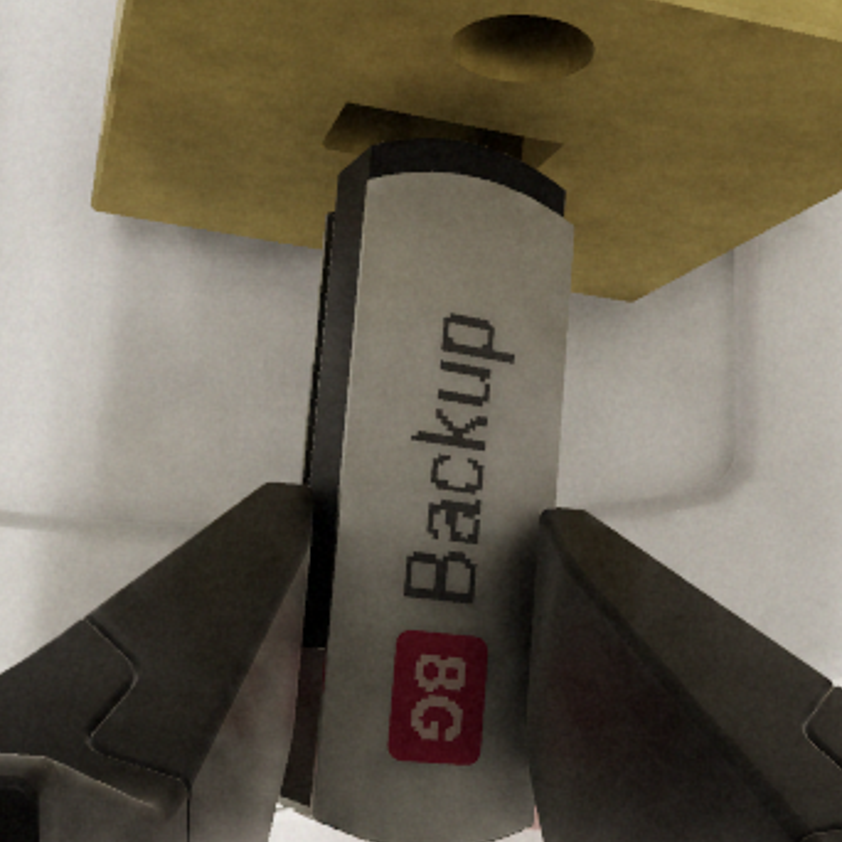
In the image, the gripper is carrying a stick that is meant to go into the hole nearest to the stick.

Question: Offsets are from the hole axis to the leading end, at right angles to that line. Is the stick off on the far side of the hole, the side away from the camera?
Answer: No
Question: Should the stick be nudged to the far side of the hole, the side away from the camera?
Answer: Yes
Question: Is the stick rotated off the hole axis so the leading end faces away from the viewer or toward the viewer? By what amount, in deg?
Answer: 0°
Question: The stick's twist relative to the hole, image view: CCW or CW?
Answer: CW
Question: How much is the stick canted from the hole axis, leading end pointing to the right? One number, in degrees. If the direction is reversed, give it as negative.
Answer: -1
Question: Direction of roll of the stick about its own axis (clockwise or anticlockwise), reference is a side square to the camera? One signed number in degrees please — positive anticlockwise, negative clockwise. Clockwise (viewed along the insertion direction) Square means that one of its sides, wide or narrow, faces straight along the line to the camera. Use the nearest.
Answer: -25
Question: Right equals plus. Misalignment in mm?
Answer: 1.4 mm
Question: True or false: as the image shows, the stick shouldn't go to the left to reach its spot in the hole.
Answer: False
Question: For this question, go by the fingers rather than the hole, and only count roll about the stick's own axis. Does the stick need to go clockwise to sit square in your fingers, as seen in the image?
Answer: No
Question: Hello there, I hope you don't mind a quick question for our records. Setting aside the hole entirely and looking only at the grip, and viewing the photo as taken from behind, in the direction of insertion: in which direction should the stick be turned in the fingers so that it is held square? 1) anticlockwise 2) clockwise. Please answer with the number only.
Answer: 1
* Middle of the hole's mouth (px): (438, 145)
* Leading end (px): (453, 157)
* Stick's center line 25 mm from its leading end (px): (431, 445)
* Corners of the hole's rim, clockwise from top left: (346, 101), (565, 144), (519, 184), (318, 147)
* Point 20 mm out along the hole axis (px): (417, 362)
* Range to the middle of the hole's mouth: 12.3 cm
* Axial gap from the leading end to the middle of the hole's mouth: 3.2 mm
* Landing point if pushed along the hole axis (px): (457, 121)
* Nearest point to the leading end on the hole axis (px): (435, 180)
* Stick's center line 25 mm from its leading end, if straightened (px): (426, 445)
